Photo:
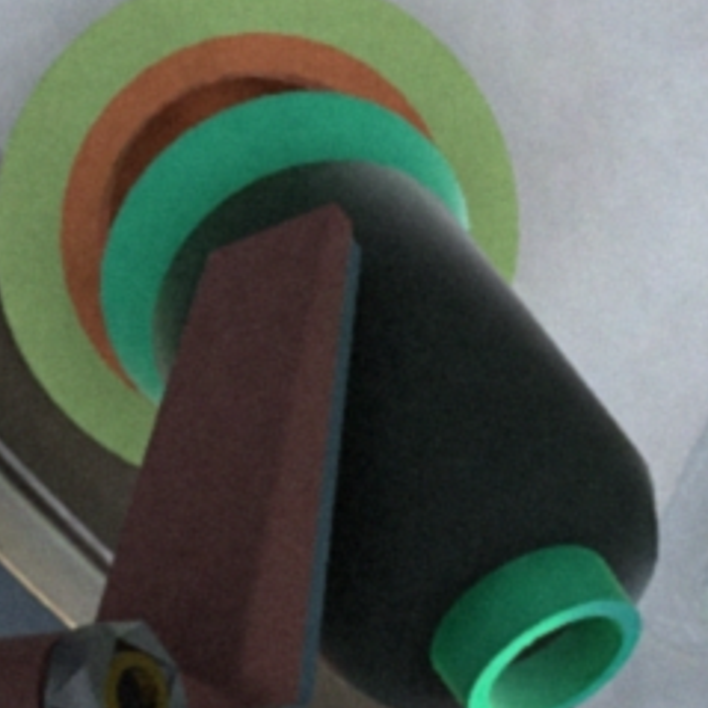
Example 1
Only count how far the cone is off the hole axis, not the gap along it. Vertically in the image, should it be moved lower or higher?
Higher
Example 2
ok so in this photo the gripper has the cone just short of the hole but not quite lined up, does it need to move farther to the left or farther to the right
farther to the left
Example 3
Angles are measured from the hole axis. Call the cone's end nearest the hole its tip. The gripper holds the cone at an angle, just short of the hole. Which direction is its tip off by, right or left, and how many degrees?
Left, 11 degrees
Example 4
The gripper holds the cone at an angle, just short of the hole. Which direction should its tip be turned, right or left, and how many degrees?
Right, 11 degrees
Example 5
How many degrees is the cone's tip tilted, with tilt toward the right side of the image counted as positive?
-11°
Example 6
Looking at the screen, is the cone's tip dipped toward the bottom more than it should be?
No
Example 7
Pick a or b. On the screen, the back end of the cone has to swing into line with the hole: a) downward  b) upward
b
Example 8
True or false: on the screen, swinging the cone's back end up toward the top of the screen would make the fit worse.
False
